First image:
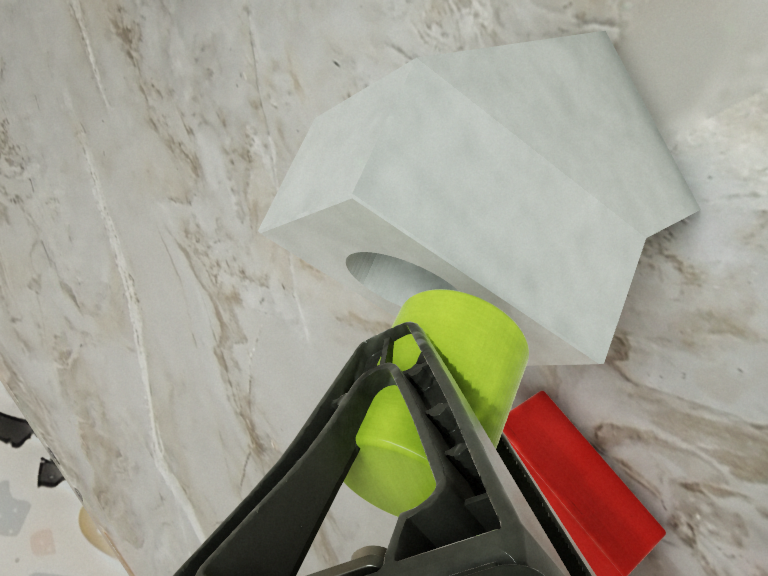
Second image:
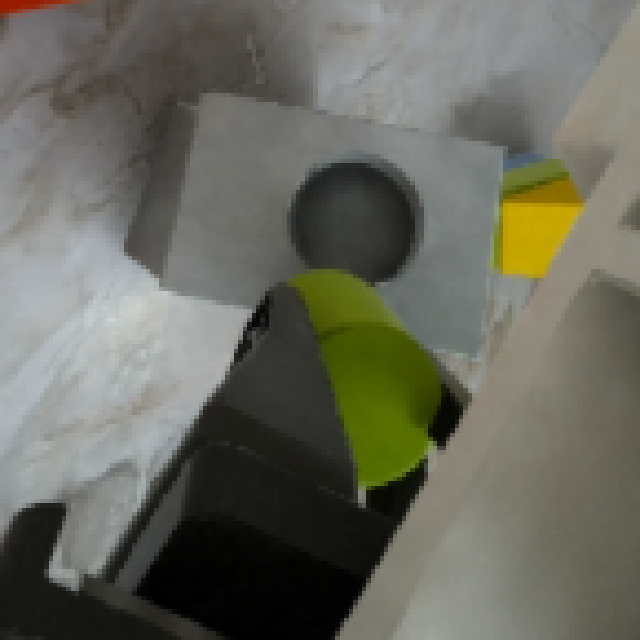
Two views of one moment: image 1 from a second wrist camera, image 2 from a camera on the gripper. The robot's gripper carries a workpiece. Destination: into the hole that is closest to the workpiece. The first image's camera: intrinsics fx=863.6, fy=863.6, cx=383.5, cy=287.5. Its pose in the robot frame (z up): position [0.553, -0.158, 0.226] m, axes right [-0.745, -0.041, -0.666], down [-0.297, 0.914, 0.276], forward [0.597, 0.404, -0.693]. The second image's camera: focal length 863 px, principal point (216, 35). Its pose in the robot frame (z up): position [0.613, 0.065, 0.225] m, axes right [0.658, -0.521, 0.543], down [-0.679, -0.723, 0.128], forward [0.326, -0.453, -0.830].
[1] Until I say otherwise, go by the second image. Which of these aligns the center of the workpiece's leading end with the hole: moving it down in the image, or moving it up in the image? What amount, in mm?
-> Up, 25.4 mm
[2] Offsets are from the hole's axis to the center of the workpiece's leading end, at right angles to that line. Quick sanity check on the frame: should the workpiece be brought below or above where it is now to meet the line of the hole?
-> Above
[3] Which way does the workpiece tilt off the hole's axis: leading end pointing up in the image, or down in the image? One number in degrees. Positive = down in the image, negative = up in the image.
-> -16
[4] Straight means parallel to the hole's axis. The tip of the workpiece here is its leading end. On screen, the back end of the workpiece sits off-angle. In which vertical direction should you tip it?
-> Up
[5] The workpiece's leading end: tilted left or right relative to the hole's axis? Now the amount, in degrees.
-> Left, 7°
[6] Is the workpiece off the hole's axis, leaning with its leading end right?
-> No
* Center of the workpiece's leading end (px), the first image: (464, 333)
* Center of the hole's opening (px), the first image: (407, 286)
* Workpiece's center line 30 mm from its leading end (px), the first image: (412, 453)
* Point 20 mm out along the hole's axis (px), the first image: (374, 361)
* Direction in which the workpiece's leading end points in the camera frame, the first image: [0.38, -0.72, 0.58]
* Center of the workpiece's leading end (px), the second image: (325, 334)
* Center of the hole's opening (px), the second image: (355, 218)
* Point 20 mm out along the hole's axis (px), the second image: (363, 210)
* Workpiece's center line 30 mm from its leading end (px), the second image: (354, 389)
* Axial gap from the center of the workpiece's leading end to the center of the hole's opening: 12.3 mm
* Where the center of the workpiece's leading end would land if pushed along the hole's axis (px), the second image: (322, 332)
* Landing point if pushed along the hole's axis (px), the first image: (484, 282)
